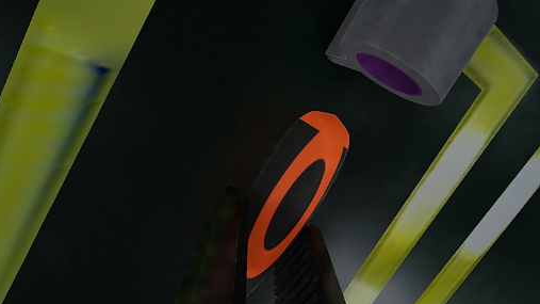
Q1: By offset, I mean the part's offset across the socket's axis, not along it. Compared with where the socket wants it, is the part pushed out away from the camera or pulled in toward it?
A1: Pulled in

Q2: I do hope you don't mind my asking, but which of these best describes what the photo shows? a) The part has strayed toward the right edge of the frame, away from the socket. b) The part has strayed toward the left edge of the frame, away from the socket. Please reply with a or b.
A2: b

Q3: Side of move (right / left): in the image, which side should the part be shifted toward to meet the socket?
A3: Right

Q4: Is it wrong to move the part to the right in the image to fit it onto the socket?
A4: No
